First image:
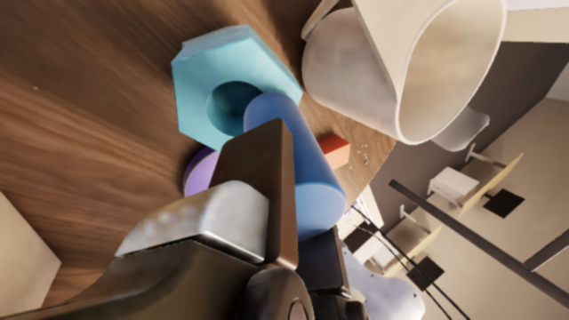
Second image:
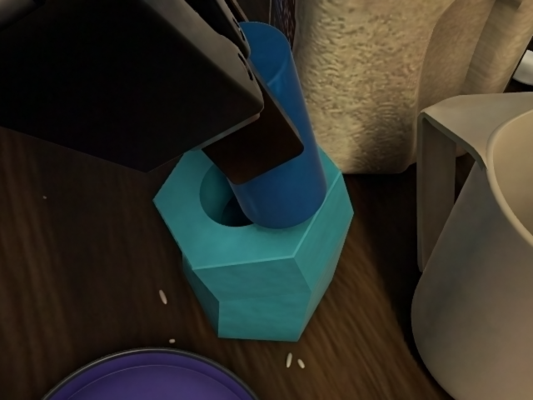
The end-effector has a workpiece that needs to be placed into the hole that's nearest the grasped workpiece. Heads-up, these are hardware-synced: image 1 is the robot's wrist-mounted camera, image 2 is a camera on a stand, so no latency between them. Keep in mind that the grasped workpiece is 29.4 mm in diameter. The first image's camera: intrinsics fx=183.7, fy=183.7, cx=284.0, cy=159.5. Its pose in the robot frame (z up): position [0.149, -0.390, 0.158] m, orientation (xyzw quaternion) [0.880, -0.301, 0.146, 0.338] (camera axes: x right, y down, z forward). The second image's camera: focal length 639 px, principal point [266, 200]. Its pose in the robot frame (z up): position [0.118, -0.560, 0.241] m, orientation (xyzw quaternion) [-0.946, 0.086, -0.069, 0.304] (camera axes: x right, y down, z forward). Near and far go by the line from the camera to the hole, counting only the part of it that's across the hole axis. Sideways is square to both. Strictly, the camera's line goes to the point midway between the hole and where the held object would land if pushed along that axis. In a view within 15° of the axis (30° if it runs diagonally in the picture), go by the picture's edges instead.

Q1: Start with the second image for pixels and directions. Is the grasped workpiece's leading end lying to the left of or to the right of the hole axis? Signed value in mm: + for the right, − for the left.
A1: 11.0

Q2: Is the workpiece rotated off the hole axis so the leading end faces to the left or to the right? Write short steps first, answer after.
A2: Leading end at [283, 192]
10 mm back along its center line: [276, 174]
If it were straight, that would be at [275, 175]
The difference has a component of 1.6 px to the right
At about 3.16 px/mm, that's 1.6 / 3.16 = 0.5 mm
Its rear end leans asin(0.5 / 10) = 3° that way, so its leading end points to the left
Answer: left

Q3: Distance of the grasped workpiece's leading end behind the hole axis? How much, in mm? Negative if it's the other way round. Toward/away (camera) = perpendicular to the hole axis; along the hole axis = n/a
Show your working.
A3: The second image: leading end at [283, 192], hole at [243, 185]
The first image: leading end at [272, 119], hole at [239, 112]
Let g be the gap along the axis, d the offset away from the second image's camera, and s the offset to the right in the second image
s ≈ 11.0 mm
In the second image it looks -8.3 mm out along the axis: 0.6 g + 0.8 d - 0.03 s = -8.3
In the first image it looks 2.4 mm out along the axis: 0.49 g - 0.6 d - 0.63 s = 2.4
Solving: g = 3.6 mm, d = -12.6 mm
Answer: -12.6

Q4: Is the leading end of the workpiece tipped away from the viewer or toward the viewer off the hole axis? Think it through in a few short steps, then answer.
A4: If it were straight, the workpiece would be seen about 35° from end-on
It's seen about 38° from end-on
Its rear end leans 38 - 35 = 3° away from the viewer, so its leading end points toward the viewer
Answer: toward

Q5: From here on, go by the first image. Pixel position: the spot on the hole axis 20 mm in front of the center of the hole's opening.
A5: [239, 135]

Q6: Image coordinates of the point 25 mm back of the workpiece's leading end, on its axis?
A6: [279, 147]

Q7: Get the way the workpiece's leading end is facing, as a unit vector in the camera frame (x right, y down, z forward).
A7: [-0.18, -0.64, 0.75]

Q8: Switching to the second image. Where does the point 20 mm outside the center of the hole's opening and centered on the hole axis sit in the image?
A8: [224, 152]

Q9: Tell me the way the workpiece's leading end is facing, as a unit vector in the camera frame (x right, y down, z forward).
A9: [0.24, 0.57, 0.79]

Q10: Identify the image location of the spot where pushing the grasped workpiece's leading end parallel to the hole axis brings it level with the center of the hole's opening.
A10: [285, 197]

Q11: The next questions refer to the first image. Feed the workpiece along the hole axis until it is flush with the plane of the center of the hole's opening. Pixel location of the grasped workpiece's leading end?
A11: [271, 115]
